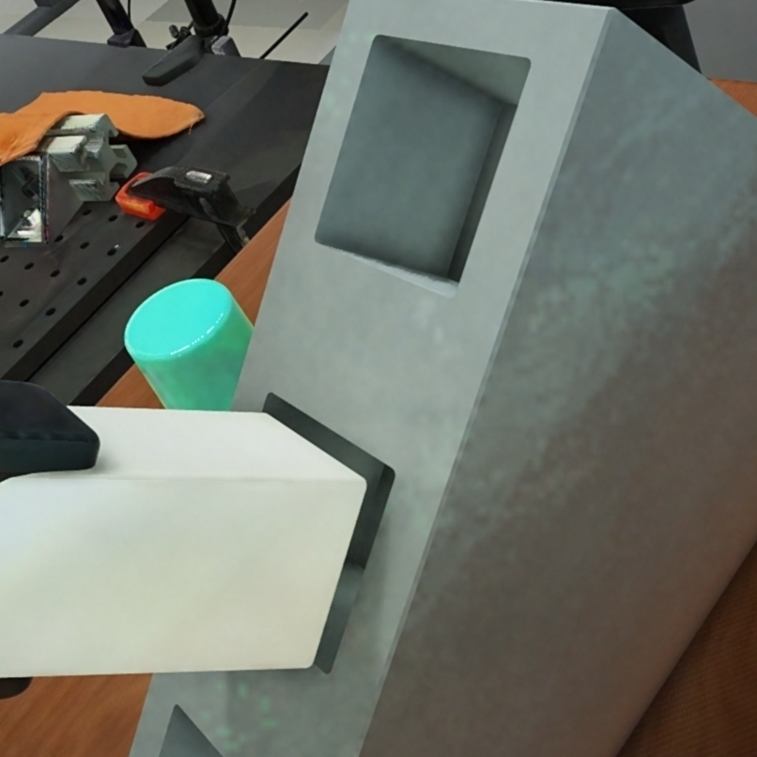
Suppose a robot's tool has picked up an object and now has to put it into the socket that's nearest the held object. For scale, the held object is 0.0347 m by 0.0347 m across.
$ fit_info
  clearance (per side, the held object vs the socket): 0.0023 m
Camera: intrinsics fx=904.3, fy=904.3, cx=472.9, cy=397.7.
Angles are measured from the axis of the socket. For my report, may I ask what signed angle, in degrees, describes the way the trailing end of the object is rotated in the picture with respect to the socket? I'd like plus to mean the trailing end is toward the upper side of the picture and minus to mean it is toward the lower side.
+2.1°
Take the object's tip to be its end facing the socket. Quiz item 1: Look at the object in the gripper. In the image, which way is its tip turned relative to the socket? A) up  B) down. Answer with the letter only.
B
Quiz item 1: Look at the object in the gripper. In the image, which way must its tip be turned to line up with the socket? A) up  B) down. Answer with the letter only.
A
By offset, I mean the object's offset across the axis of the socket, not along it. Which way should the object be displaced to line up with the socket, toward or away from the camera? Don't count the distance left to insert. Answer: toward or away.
away
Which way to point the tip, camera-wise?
Away from the camera.
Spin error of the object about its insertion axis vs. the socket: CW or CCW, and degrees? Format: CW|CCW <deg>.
CCW 1.7
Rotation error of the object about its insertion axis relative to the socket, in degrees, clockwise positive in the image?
-1.7
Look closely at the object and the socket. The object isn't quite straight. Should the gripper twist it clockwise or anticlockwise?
clockwise
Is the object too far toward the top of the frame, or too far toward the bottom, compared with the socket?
Too far toward the bottom
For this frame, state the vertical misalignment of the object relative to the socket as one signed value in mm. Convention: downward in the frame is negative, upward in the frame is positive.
-1.3 mm
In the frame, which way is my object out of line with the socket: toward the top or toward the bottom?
bottom
